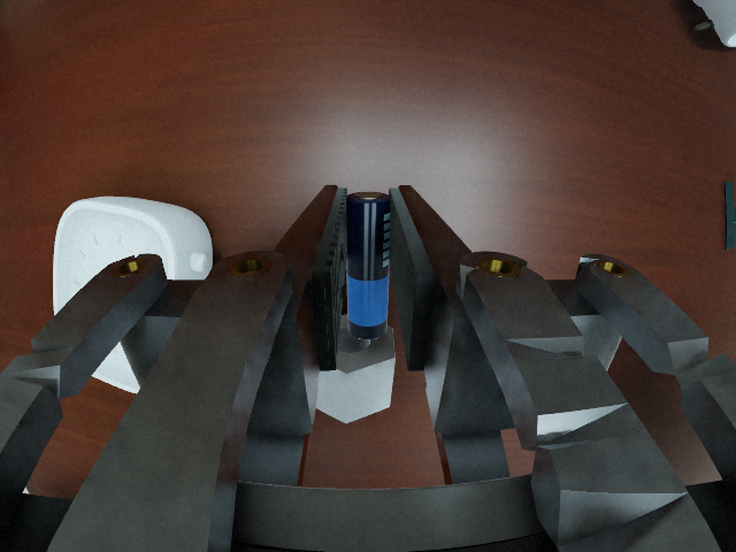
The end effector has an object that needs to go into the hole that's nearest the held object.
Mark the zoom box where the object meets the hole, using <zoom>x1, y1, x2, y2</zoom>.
<zoom>300, 200, 500, 400</zoom>
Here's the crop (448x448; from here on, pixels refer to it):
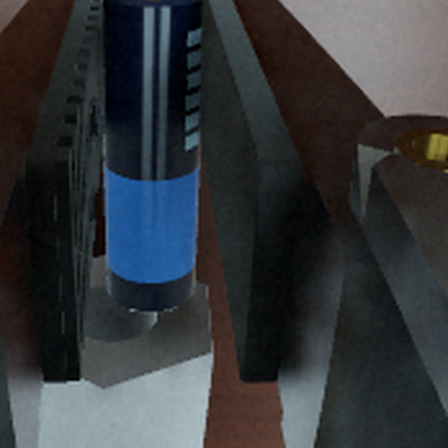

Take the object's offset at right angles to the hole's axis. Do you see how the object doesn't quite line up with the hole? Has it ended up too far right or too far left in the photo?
It's ended up too far right.

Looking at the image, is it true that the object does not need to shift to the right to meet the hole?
Yes

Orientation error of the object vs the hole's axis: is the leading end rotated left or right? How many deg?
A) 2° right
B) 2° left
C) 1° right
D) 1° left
A

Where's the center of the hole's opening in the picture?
(110, 312)

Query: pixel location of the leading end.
(150, 296)

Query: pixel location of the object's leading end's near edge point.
(150, 320)

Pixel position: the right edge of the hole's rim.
(157, 314)

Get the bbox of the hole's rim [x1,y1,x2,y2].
[64, 286, 156, 341]

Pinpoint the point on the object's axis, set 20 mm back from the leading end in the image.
(151, 186)

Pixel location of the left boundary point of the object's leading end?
(110, 296)

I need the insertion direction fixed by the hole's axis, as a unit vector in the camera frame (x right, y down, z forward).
[-0.04, 0.89, 0.44]

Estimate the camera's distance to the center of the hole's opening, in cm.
13.0 cm

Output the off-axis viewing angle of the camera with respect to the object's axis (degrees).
55

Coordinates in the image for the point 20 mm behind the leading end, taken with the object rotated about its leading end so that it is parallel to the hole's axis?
(156, 187)

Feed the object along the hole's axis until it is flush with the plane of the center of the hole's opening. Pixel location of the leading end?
(149, 313)
